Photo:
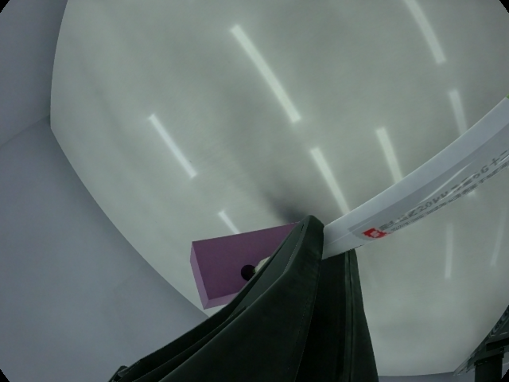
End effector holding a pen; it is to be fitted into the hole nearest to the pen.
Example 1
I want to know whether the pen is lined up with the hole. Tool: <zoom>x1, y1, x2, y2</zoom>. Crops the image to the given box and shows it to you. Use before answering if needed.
<zoom>210, 240, 310, 340</zoom>
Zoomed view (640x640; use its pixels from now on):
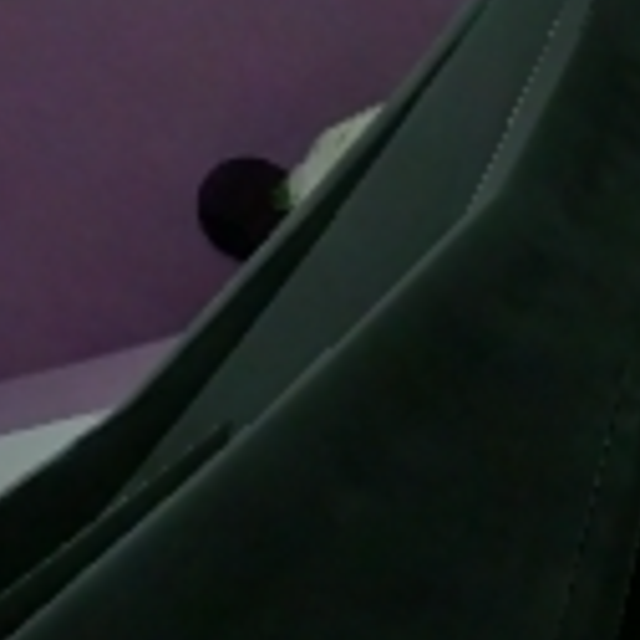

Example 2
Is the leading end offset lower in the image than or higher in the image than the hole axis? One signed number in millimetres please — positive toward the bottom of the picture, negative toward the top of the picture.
-1.0

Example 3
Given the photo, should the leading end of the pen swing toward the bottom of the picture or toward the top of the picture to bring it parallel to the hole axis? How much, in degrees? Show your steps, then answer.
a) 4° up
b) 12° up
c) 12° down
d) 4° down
Leading end at (278, 199)
10 mm back along its center line: (325, 183)
If it were straight, that would be at (313, 158)
The difference has a component of 21.9 px toward the bottom of the picture
At about 10.84 px/mm, that's 21.9 / 10.84 = 2.0 mm
Its rear end leans asin(2.0 / 10) = 12° that way, so its leading end points toward the top of the picture
So: c
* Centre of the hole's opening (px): (253, 209)
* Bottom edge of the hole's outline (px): (252, 264)
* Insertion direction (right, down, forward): [-0.29, 0.65, 0.70]
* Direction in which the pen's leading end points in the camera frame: [-0.39, 0.46, 0.80]
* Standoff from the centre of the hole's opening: 0.6 mm
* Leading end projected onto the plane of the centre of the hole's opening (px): (276, 201)
